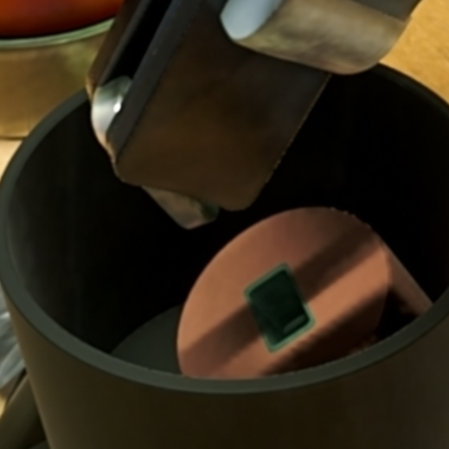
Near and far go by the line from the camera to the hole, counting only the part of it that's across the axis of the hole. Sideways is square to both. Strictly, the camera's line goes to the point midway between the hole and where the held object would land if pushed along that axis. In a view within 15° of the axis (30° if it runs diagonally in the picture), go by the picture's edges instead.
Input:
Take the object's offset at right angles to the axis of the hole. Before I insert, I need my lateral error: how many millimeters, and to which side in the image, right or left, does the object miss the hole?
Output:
3 mm, right
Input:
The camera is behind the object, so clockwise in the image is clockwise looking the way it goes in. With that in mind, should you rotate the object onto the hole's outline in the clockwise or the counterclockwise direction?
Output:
Rotate it in the counterclockwise direction.
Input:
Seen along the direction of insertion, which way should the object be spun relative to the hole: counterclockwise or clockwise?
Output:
It should be spun counterclockwise.
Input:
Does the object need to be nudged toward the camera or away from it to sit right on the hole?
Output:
Away from it
